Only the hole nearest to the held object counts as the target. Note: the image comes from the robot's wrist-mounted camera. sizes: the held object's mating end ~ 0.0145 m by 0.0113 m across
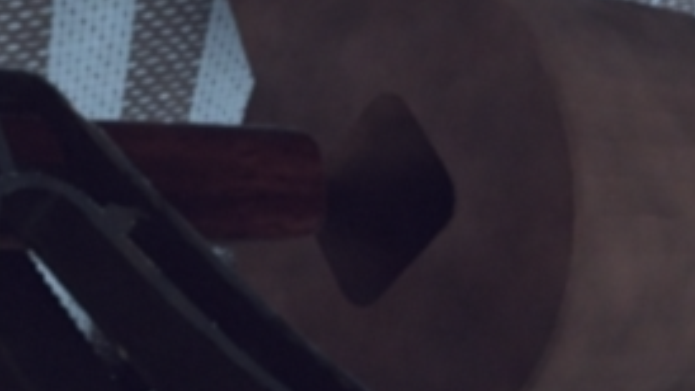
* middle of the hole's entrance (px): [373, 199]
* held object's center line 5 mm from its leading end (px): [248, 188]
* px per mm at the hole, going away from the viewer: 6.6
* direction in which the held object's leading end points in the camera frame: [0.81, 0.10, 0.58]
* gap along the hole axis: 9.3 mm
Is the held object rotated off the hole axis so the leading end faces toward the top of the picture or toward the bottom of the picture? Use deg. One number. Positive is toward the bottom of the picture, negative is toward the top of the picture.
-1
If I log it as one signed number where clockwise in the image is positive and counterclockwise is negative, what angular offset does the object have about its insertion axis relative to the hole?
32°
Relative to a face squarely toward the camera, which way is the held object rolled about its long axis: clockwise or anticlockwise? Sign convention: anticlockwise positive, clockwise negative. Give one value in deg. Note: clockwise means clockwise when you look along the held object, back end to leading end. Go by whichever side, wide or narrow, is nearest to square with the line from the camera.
+7
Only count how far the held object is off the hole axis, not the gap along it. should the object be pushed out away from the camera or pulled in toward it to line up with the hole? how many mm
pulled in toward the camera, 3.2 mm
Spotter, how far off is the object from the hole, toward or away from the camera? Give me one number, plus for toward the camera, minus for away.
-3.2 mm
